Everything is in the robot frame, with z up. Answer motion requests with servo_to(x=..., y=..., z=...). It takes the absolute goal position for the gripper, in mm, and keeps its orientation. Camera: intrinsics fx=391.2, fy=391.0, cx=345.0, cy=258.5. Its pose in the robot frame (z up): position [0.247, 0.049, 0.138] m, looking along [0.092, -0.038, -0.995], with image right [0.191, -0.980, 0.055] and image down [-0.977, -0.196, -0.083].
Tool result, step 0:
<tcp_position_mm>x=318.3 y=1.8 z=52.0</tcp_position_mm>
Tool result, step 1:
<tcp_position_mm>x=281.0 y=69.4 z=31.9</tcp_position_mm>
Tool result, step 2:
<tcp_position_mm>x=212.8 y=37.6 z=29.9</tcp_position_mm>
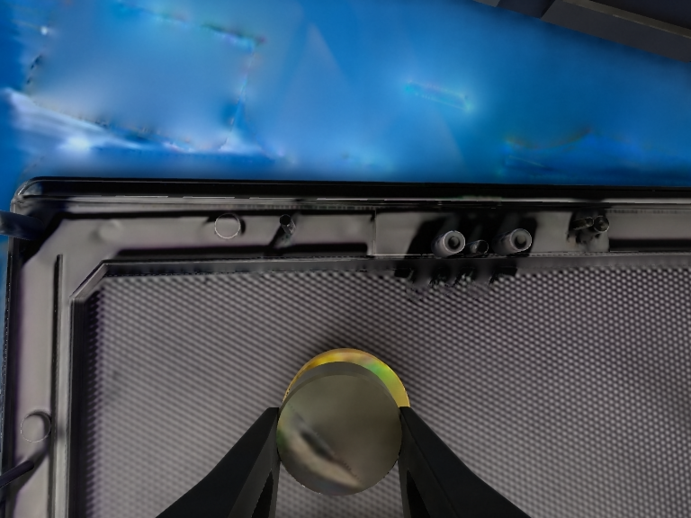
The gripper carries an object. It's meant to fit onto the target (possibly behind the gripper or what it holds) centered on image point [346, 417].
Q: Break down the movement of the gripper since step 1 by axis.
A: x=-68.2 y=-31.8 z=-2.0
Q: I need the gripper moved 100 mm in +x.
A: servo_to(x=312.8, y=37.6, z=29.9)
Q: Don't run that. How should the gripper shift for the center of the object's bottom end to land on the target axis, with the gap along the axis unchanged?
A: servo_to(x=210.0, y=34.4, z=29.9)
